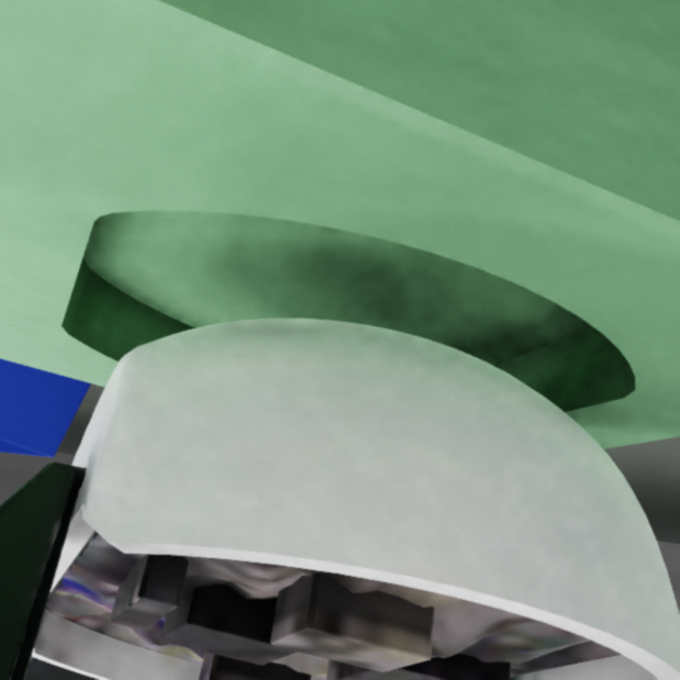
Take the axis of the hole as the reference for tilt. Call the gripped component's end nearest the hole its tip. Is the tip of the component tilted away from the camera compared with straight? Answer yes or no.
yes

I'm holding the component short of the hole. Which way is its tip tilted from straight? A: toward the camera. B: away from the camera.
B

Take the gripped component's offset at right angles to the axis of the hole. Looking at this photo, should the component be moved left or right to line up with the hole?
It should be moved left.

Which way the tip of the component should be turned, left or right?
It should be turned to the right.

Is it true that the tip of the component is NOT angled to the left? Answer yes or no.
no

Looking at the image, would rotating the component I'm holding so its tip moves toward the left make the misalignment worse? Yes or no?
Yes
